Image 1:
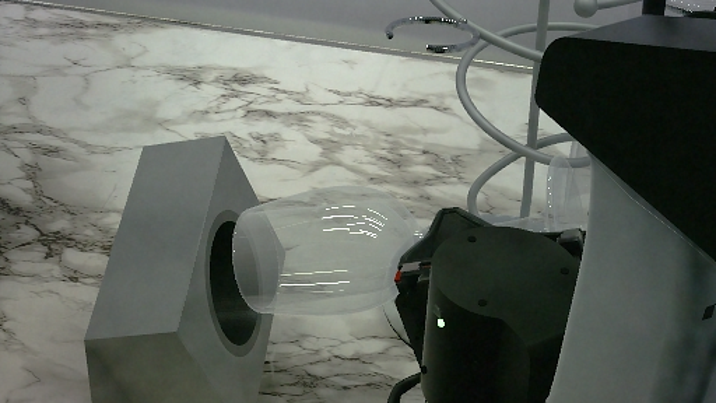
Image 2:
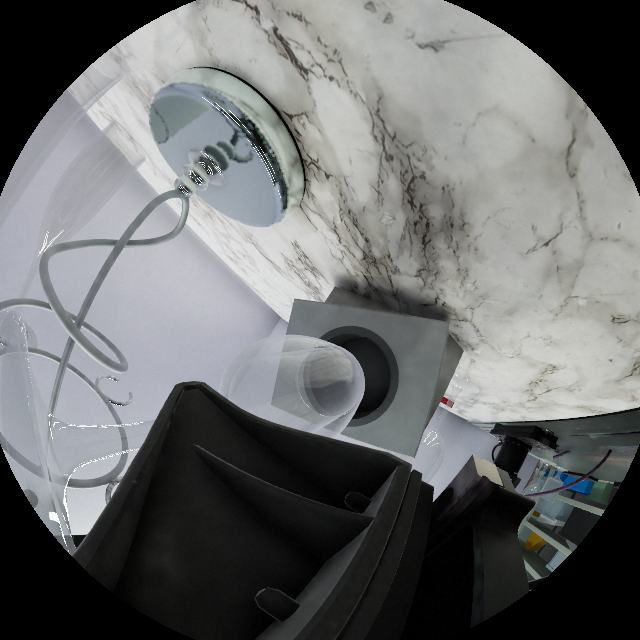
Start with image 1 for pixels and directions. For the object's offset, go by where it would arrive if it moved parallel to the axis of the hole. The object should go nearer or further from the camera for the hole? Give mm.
Nearer, 1.4 mm.

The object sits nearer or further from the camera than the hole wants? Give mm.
Further, 1.4 mm.

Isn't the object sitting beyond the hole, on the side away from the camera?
Yes

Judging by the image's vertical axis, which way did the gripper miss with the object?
Up

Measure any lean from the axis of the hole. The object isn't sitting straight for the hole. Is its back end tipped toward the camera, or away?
Toward
